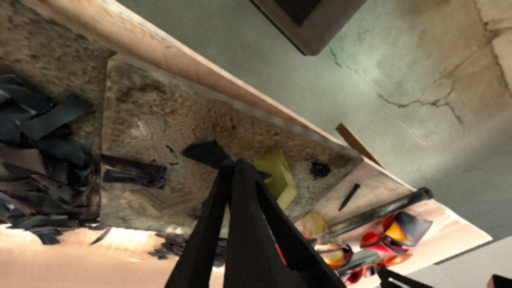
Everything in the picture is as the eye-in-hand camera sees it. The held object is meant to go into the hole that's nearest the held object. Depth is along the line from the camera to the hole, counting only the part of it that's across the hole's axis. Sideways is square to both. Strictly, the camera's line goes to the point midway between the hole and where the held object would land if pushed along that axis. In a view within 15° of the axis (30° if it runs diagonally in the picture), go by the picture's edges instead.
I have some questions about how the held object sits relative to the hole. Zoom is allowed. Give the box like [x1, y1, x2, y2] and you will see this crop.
[160, 120, 290, 250]
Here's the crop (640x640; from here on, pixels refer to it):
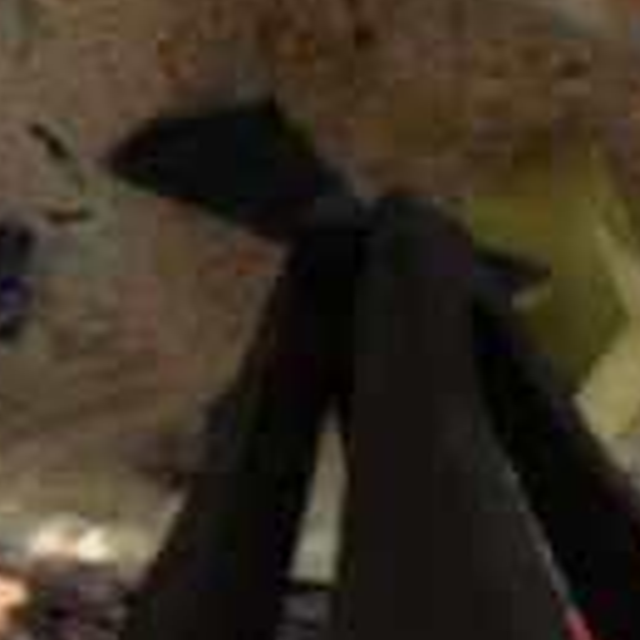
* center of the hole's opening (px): (509, 306)
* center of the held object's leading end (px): (500, 300)
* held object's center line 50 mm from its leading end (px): (247, 165)
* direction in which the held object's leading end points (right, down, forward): [0.56, 0.43, 0.71]
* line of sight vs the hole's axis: 20 degrees
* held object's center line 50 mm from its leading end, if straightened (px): (338, 218)
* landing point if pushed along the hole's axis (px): (507, 304)
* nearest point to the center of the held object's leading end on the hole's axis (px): (502, 302)

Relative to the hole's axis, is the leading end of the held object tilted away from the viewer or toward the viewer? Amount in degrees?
toward, 17 degrees
